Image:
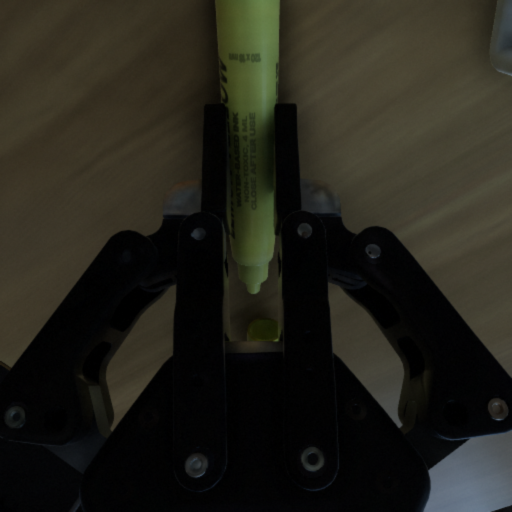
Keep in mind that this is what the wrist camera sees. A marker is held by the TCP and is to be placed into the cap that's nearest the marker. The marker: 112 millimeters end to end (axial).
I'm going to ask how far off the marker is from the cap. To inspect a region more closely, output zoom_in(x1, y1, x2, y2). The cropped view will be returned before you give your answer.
zoom_in(180, 250, 350, 420)
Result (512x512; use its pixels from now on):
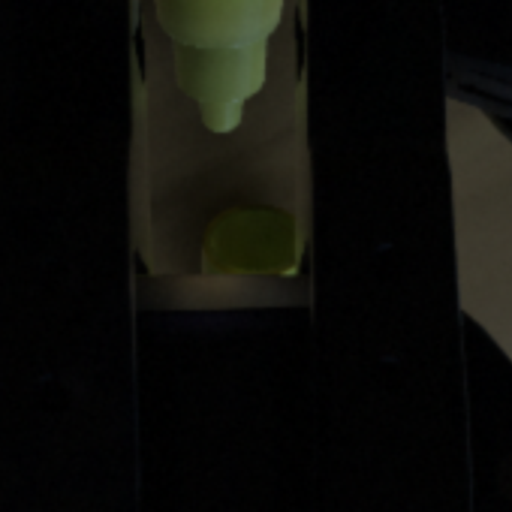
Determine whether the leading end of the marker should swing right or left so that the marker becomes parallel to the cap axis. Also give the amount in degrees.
1° right
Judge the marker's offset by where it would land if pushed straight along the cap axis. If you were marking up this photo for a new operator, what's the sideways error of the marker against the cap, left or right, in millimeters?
Left, 4.5 mm
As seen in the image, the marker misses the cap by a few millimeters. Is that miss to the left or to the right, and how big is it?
To the left, 4.5 mm
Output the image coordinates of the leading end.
[221, 131]
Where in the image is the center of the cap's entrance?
[255, 239]
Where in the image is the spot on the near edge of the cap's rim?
[257, 270]
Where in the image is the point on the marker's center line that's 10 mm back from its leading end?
[220, 72]
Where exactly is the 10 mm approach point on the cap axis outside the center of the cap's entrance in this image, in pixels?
[255, 187]
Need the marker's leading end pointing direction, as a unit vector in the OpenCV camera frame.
[0.01, 0.84, 0.55]
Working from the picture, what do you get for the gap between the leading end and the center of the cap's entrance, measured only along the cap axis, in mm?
20.4
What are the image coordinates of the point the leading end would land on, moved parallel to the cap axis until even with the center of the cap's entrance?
[225, 240]
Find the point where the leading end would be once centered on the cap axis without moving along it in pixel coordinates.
[254, 130]
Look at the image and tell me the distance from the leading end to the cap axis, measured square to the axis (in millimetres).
4.5
